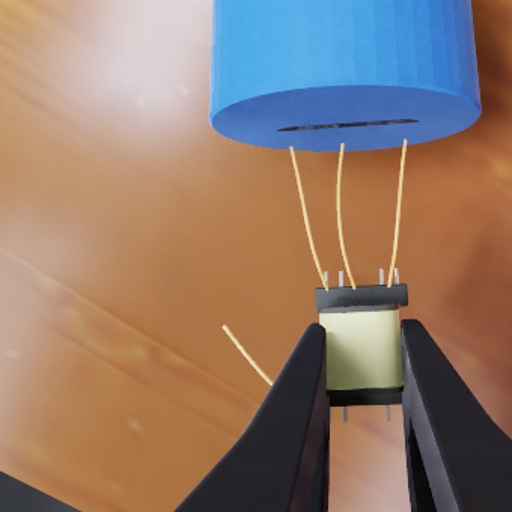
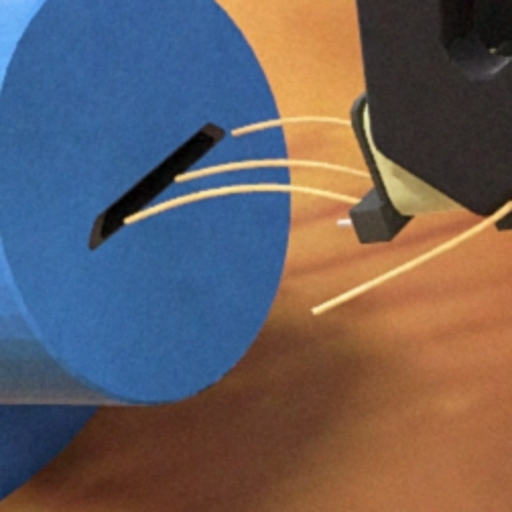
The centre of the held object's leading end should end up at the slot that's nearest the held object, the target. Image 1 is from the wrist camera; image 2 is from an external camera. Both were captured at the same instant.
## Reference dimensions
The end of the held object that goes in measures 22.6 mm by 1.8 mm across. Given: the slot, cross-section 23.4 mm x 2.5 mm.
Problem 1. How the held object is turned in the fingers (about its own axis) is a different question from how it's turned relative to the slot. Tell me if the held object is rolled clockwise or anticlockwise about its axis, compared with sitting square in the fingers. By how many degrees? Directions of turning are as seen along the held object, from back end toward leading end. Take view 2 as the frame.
6 degrees anticlockwise
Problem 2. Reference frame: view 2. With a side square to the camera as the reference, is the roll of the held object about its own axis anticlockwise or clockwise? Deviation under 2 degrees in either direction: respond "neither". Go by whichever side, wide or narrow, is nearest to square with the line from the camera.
Anticlockwise
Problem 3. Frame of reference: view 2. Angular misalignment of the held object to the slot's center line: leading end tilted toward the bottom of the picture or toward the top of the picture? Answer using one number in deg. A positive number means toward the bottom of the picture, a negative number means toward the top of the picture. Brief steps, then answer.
Leading end at (181, 174)
20 mm back along its center line: (321, 154)
If it were straight, that would be at (323, 159)
The difference has a component of 4.8 px toward the top of the picture
At about 9.43 px/mm, that's 4.8 / 9.43 = 0.5 mm
Its back end leans asin(0.5 / 20) = 1° that way, so its leading end points toward the bottom of the picture
So: +1
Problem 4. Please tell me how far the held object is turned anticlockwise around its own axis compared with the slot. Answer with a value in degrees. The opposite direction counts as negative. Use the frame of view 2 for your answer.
-2
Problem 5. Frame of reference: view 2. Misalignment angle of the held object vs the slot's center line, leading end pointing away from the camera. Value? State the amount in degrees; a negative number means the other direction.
0
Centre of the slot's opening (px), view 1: (346, 125)
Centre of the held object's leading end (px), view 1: (348, 143)
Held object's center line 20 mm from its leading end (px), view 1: (351, 250)
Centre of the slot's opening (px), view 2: (158, 180)
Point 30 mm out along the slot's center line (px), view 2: (372, 157)
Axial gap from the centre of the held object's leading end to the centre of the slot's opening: 3.6 mm
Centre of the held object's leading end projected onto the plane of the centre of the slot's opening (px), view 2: (158, 177)
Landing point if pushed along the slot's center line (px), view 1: (347, 124)
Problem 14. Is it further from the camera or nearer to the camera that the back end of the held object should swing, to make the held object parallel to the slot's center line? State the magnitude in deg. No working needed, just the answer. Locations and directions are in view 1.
1 degree further
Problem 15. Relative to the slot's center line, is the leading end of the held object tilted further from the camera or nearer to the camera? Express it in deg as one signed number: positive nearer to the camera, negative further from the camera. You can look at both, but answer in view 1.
-1
